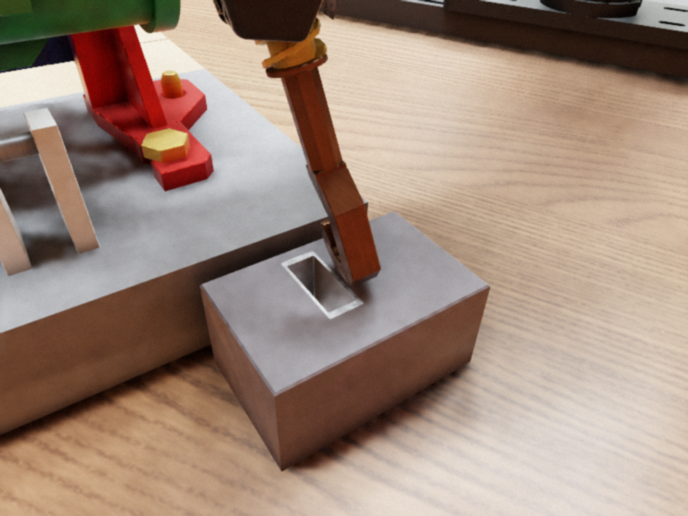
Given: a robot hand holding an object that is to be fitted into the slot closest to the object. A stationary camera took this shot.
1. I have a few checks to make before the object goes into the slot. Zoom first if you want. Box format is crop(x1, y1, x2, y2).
crop(200, 50, 580, 430)
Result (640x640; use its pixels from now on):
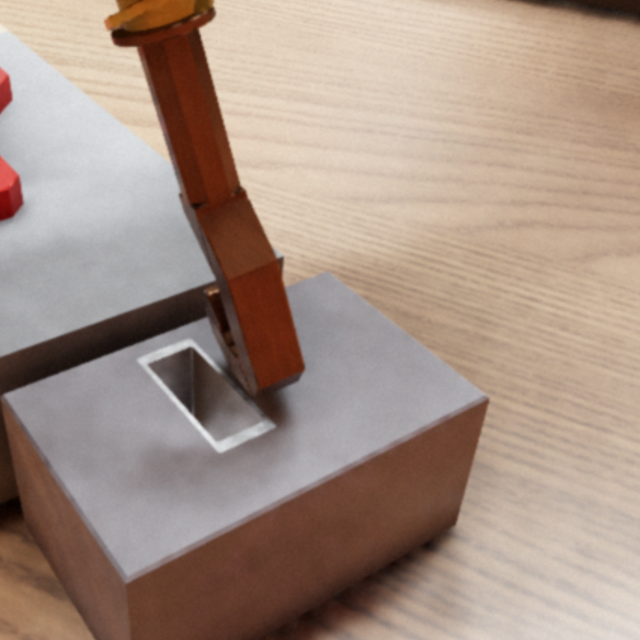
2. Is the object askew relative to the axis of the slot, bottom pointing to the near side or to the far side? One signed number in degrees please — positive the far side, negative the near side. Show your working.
If it were straight, the object would be seen about 49° from end-on
It's seen about 57° from end-on
Its upper end leans 57 - 49 = 8° to the far side, so its bottom points to the near side
Final answer: -8
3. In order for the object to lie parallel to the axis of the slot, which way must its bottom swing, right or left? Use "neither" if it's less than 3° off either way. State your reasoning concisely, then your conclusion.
Bottom at (264, 375)
50 mm back along its center line: (178, 75)
If it were straight, that would be at (279, 80)
The difference has a component of 102.1 px left
At about 7.64 px/mm, that's 102.1 / 7.64 = 13.4 mm
Its upper end leans asin(13.4 / 50) = 16° that way, so its bottom points right
Final answer: Left
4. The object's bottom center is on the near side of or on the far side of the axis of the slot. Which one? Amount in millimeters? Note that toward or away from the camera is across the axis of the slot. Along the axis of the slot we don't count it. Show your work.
Bottom at (264, 375), slot at (203, 391)
Gap along the axis ≈ 2.5 mm
Pushed straight in, it lands at (263, 387)
Its miss has a component of 5.8 px to the far side
Scale that way ≈ 4.08 px/mm
Offset = 5.8 / 4.08 = 1.4 mm
Final answer: 1.4 mm to the far side
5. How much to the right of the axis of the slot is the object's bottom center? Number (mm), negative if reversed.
9.8
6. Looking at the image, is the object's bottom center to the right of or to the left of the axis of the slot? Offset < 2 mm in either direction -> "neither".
Right
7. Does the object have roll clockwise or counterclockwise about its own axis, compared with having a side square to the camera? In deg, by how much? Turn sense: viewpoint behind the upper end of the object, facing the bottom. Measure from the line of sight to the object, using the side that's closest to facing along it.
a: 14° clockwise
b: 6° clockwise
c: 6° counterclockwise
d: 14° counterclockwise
d
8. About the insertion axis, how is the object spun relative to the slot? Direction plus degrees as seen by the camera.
CW 11°
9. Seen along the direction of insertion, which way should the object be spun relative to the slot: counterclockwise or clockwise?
It should be spun counterclockwise.
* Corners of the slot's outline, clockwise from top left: (146, 364), (192, 346), (264, 420), (216, 442)
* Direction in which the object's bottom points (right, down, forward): [0.24, 0.82, 0.52]
